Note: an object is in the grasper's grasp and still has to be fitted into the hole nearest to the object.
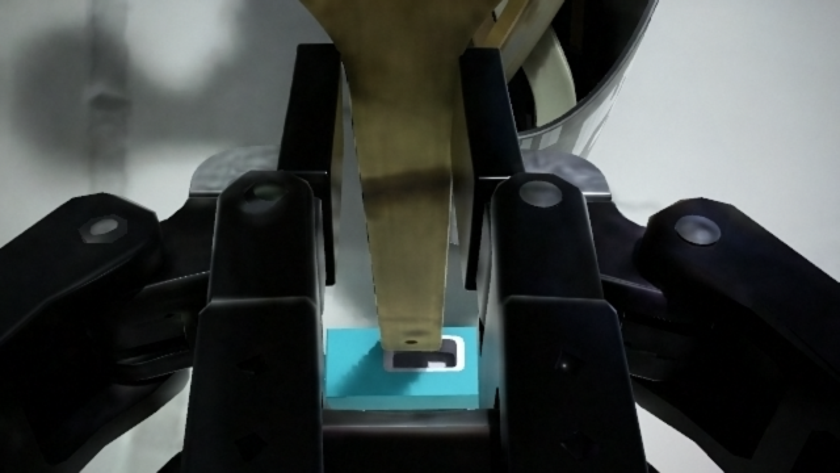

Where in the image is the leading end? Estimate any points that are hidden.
(411, 341)

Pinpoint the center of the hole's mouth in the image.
(423, 353)

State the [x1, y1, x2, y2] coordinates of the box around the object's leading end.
[385, 331, 436, 352]

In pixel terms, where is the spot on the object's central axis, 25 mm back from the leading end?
(411, 322)

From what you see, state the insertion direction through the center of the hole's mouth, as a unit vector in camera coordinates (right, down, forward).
[0.01, 0.37, 0.93]

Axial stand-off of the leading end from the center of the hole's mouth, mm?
Unclear when looking along the axis: about 0 to 18 mm. A look from the side would settle it.

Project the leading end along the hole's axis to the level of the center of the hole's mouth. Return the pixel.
(411, 343)

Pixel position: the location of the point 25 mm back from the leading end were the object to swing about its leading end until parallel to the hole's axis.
(410, 323)

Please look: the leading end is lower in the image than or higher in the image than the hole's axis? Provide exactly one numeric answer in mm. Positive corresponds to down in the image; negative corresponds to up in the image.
-4

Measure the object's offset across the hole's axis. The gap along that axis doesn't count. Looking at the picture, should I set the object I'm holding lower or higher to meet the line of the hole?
lower

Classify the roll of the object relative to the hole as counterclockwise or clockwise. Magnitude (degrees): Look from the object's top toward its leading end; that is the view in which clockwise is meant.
1° clockwise

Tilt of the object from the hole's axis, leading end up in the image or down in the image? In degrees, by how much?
1° down
